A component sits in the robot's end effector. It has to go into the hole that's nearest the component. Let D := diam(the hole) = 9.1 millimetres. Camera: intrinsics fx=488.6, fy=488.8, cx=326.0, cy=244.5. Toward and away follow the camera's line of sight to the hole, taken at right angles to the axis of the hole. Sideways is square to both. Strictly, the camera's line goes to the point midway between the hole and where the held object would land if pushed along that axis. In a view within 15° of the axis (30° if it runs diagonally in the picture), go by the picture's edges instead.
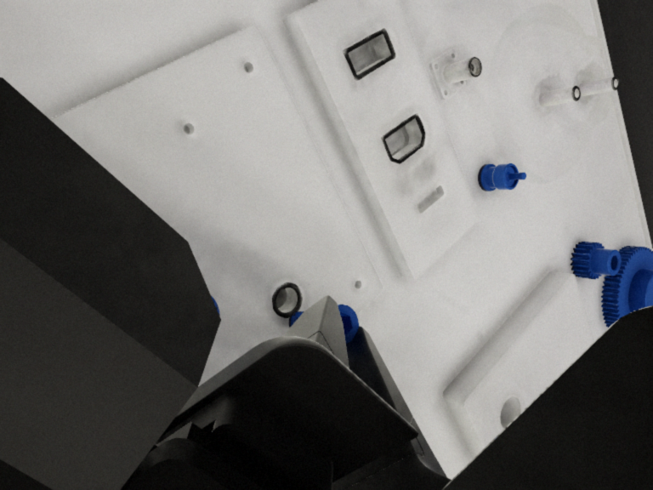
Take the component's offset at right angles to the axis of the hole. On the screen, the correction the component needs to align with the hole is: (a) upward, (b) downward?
(a) upward

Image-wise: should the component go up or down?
Up

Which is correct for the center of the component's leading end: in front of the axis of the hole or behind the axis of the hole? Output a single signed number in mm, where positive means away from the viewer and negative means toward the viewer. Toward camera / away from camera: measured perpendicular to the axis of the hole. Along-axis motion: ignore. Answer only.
4.7

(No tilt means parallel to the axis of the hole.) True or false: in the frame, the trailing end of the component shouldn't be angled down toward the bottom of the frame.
False

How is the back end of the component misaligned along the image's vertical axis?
Tilted up

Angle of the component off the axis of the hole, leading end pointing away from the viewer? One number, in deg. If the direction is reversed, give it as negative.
4

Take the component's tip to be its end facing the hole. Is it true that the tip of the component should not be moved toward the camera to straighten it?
No
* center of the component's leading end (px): [298, 322]
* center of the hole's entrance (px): [287, 300]
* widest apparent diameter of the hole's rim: 26 px
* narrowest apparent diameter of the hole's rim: 22 px
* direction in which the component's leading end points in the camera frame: [-0.55, 0.11, 0.83]
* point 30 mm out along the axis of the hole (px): [335, 316]
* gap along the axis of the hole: 4.6 mm
